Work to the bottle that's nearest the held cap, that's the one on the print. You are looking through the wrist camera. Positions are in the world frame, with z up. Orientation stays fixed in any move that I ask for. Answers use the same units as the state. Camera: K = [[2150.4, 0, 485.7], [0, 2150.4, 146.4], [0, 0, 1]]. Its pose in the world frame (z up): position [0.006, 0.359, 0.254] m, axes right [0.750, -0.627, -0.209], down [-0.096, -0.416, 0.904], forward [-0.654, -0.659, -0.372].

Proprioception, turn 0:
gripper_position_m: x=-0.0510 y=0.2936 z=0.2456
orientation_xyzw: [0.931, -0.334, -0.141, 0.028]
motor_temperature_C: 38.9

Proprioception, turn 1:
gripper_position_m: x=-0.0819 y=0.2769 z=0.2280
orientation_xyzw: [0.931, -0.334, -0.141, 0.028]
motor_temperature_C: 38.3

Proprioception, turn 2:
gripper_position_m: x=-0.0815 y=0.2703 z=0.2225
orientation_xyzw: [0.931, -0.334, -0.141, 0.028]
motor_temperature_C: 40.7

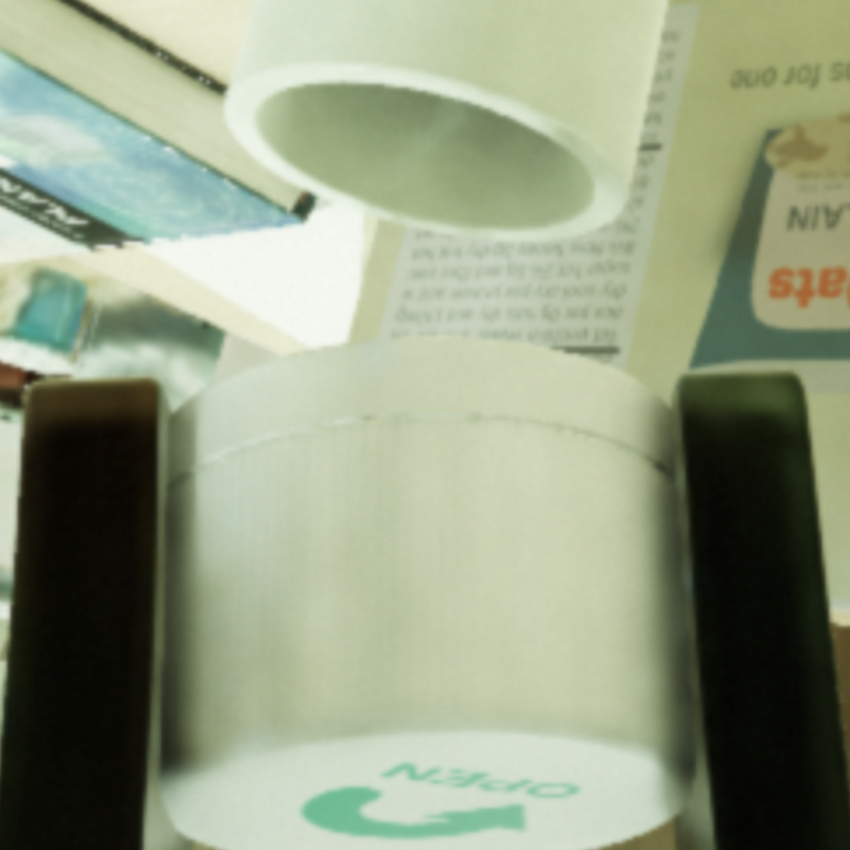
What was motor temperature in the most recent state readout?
40.7 C
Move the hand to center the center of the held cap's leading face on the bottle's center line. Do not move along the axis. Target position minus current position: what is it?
x=-0.0014 y=0.0039 z=0.0000
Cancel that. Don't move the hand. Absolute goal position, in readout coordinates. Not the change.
x=-0.0815 y=0.2703 z=0.2225
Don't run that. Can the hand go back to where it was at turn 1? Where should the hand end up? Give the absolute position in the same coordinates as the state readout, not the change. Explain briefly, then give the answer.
Now at x=-0.0815 y=0.2703 z=0.2225
Move by x=-0.0004 y=0.0066 z=0.0055
x: -0.0815 - 0.0004 = -0.0819
y: 0.2703 + 0.0066 = 0.2769
z: 0.2225 + 0.0055 = 0.2280
Final answer: x=-0.0819 y=0.2769 z=0.2280
